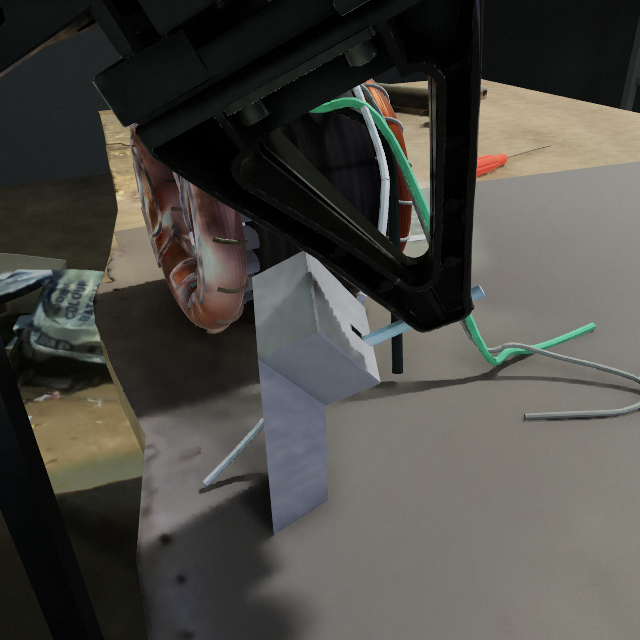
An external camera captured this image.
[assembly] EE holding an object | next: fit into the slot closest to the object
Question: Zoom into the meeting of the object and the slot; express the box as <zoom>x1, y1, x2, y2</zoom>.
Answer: <zoom>320, 300, 420, 400</zoom>
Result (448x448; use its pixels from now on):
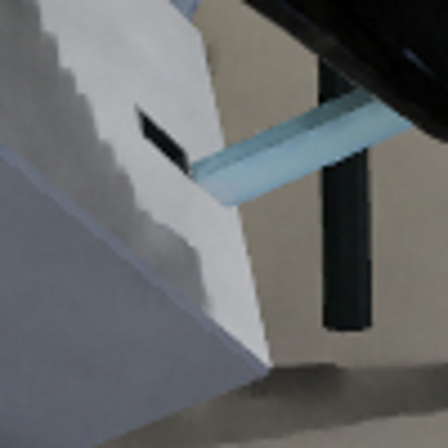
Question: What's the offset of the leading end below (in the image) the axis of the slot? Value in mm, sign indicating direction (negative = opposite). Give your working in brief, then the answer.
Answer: Leading end at (206, 187), slot at (164, 143)
Gap along the axis ≈ 2.7 mm
Pushed straight in, it lands at (165, 205)
Its miss has a component of 57.4 px toward the bottom of the picture
Scale that way ≈ 17.31 px/mm
Offset = 57.4 / 17.31 = 3.3 mm
So: +3.3
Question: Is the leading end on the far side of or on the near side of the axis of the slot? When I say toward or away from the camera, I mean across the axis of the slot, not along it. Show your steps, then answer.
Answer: Leading end at (206, 187), slot at (164, 143)
Gap along the axis ≈ 2.7 mm
Pushed straight in, it lands at (165, 205)
Its miss has a component of 24.2 px to the near side
Scale that way ≈ 5.51 px/mm
Offset = 24.2 / 5.51 = 4.4 mm
So: Near side
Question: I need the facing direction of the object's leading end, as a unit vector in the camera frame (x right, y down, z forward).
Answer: [-0.84, 0.40, 0.36]
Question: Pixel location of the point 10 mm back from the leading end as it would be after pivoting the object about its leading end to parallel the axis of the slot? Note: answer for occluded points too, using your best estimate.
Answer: (364, 119)
